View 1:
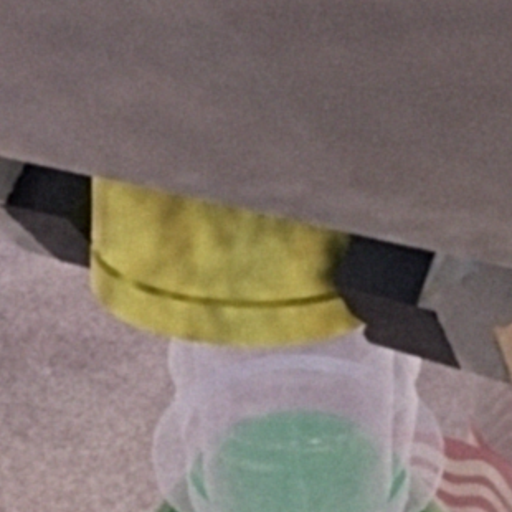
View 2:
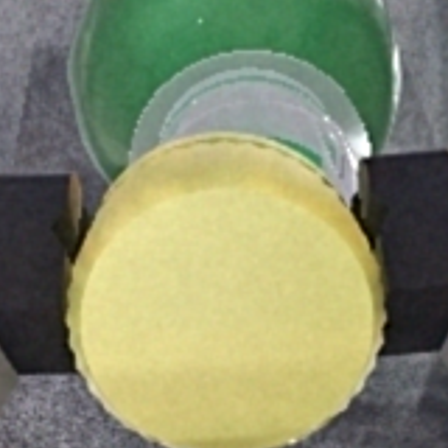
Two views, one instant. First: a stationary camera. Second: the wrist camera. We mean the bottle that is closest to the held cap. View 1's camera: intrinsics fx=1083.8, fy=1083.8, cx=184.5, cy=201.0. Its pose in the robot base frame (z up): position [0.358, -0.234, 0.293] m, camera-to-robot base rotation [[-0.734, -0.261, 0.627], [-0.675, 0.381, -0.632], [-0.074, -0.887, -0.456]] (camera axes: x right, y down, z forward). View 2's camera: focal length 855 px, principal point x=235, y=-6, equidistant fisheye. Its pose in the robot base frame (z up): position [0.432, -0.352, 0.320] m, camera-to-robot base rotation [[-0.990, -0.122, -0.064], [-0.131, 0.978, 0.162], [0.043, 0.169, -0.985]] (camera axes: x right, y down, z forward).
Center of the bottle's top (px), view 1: x=291, y=314
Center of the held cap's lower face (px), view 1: x=239, y=280
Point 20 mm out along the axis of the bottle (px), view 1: x=285, y=144
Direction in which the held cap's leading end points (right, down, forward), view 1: [-0.02, 0.95, 0.32]
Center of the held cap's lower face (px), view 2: x=223, y=266
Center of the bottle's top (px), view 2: x=258, y=223
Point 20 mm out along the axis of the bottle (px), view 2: x=273, y=309
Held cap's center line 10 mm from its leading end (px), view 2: x=225, y=295
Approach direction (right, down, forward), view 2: [-0.04, -0.17, 0.98]
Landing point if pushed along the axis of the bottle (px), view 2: x=221, y=247
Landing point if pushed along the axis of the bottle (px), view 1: x=241, y=317
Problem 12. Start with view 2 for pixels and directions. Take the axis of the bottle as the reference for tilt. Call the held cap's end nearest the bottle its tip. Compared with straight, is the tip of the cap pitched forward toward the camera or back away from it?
The tip is pitched back away from the camera.
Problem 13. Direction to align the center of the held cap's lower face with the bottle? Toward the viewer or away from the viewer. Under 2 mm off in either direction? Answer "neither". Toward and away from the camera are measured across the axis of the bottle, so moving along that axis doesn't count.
Toward
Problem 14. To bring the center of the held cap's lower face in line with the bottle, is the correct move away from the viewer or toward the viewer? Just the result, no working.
Toward
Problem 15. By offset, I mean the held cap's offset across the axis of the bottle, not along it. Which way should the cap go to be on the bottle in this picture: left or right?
right
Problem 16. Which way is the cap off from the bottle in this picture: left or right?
left
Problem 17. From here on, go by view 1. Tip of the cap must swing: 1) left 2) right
2
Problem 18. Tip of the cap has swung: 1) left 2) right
1
